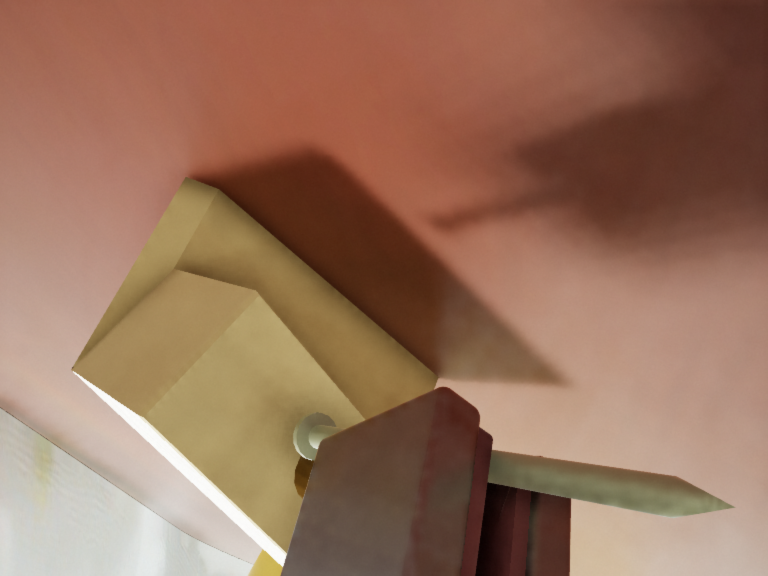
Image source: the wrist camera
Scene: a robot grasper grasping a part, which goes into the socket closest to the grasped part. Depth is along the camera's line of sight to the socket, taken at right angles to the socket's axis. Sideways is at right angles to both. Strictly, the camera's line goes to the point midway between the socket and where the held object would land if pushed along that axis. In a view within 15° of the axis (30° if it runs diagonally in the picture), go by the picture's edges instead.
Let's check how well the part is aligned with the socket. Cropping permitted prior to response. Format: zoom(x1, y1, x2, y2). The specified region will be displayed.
zoom(100, 230, 410, 540)
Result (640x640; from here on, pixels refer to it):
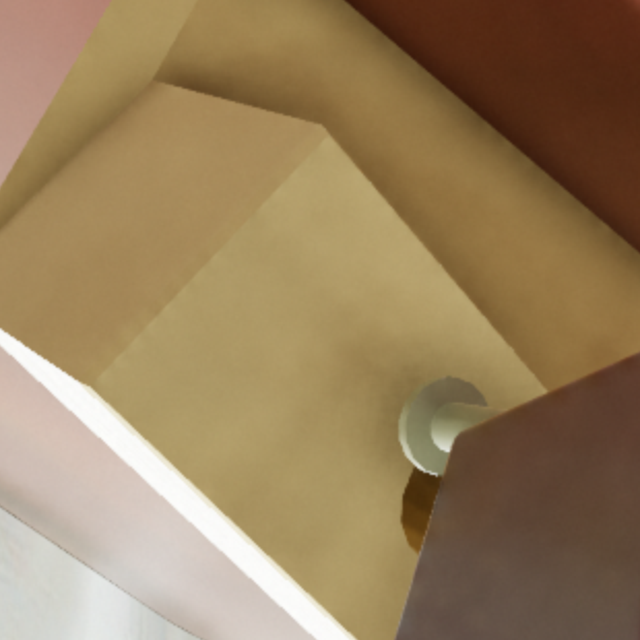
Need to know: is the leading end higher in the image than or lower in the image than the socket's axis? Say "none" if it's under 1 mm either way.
Higher
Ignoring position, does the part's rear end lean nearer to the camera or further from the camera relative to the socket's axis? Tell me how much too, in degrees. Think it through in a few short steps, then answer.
Leading end at (442, 425)
10 mm back along its center line: (525, 439)
If it were straight, that would be at (534, 471)
The difference has a component of 20.0 px nearer to the camera
At about 13.74 px/mm, that's 20.0 / 13.74 = 1.5 mm
Its rear end leans asin(1.5 / 10) = 9° that way, so its leading end points further from the camera
Answer: Nearer, 9°
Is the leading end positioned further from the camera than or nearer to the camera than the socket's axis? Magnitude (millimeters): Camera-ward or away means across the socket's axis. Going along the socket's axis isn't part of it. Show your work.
Leading end at (442, 425), socket at (461, 499)
Gap along the axis ≈ 5.0 mm
Pushed straight in, it lands at (400, 404)
Its miss has a component of 97.2 px nearer to the camera
Scale that way ≈ 12.47 px/mm
Offset = 97.2 / 12.47 = 7.8 mm
Answer: Nearer, 7.8 mm
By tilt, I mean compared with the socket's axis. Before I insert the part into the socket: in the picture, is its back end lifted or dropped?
Lifted
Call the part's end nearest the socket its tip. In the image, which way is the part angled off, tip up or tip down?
Tip down
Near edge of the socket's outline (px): (410, 473)
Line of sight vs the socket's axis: 38°
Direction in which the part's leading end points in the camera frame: [-0.54, 0.07, 0.84]
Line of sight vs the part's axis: 29°
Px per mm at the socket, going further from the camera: 12.0
